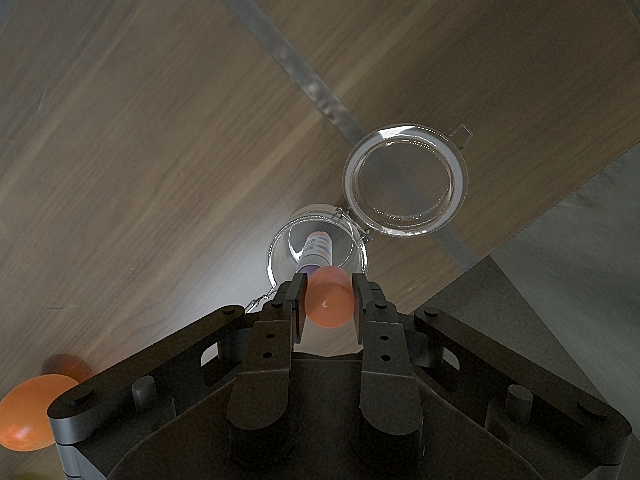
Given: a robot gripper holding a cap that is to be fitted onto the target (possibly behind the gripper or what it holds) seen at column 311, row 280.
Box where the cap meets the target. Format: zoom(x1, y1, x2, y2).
zoom(260, 210, 400, 350)
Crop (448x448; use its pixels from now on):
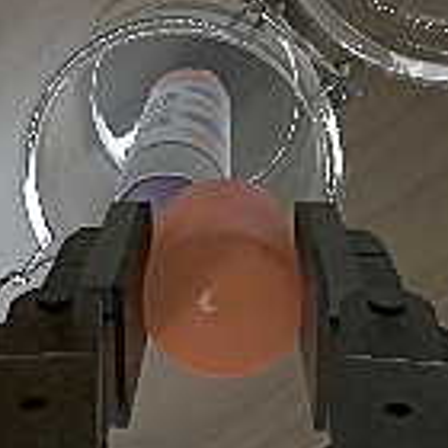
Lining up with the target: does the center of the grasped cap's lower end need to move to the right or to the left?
Left
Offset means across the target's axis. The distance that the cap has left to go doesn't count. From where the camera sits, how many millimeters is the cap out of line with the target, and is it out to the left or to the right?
12 mm, to the right
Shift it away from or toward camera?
Away
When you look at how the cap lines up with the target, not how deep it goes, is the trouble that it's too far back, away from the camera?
No
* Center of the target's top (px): [166, 225]
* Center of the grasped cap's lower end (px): [223, 245]
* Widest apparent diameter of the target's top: 117 px
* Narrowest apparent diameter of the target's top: 108 px
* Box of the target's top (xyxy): [108, 170, 225, 279]
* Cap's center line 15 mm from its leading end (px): [222, 281]
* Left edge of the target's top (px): [107, 219]
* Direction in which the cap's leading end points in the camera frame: [0.05, -0.25, 0.97]
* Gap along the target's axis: 19 mm
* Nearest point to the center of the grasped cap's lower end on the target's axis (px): [158, 264]
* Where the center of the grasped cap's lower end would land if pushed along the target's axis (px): [224, 208]
